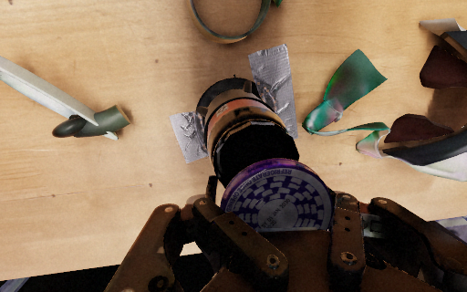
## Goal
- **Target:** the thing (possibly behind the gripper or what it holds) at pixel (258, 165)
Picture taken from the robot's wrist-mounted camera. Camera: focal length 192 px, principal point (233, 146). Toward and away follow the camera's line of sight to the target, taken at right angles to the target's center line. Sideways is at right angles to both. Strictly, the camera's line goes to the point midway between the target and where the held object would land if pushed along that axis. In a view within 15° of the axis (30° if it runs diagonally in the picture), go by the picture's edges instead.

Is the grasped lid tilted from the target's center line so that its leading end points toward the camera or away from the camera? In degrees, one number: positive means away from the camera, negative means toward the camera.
6.3
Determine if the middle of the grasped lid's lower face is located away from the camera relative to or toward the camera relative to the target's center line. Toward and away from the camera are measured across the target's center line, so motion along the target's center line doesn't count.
away
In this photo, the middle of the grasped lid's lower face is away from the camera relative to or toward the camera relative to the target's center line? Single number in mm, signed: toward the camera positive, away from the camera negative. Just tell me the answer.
-18.7
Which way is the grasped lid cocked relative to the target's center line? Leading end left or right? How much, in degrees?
0.0°
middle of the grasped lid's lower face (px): (274, 208)
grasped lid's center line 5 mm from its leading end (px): (276, 213)
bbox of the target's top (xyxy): [216, 124, 298, 199]
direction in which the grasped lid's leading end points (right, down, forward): [-0.06, -0.27, 0.96]
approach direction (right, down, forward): [-0.10, -0.37, 0.92]
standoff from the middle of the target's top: 24.3 mm
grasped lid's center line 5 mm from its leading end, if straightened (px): (276, 214)
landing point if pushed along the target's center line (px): (264, 186)
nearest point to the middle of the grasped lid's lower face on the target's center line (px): (267, 184)
